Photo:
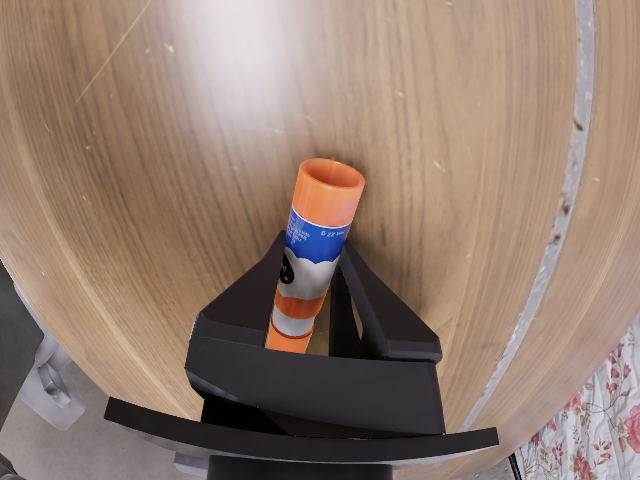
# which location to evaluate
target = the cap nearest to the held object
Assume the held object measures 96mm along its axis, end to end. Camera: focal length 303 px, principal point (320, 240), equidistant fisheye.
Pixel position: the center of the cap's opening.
(292, 322)

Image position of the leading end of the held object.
(292, 319)

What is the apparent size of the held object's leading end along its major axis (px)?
41 px

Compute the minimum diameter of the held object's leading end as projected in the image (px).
32 px

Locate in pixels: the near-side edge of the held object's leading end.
(288, 335)

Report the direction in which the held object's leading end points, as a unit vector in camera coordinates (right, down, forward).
[-0.22, 0.77, 0.60]

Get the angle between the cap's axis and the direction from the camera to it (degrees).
42.4°

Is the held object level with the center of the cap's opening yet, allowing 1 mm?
No

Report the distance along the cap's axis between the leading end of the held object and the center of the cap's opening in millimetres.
7.2 mm

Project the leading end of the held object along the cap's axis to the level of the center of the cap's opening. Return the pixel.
(290, 327)

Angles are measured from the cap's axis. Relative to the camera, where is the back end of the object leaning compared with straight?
Toward the camera

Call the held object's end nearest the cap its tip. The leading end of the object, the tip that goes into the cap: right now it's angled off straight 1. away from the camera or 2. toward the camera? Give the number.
1

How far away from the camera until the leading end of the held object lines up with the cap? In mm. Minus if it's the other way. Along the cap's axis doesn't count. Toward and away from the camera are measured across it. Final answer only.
4.3

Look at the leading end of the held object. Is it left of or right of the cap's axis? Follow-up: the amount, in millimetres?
Left, 0.4 mm

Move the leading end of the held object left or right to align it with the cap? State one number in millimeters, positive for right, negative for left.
0.4
